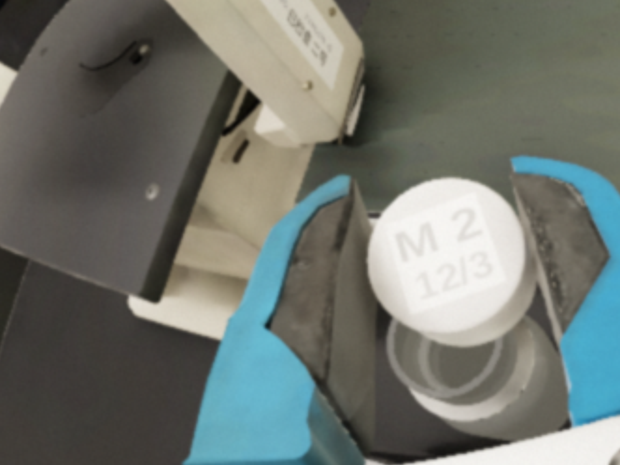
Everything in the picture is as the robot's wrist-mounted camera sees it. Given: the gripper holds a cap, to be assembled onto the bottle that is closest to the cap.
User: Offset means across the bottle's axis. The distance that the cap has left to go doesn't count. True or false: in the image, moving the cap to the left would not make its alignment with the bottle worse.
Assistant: True

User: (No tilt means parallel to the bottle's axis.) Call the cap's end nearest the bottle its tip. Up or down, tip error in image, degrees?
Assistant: Up 7°

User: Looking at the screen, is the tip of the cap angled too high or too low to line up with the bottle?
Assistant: Too high

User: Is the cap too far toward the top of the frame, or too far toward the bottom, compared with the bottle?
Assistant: Too far toward the top

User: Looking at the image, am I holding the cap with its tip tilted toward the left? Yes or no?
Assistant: Yes
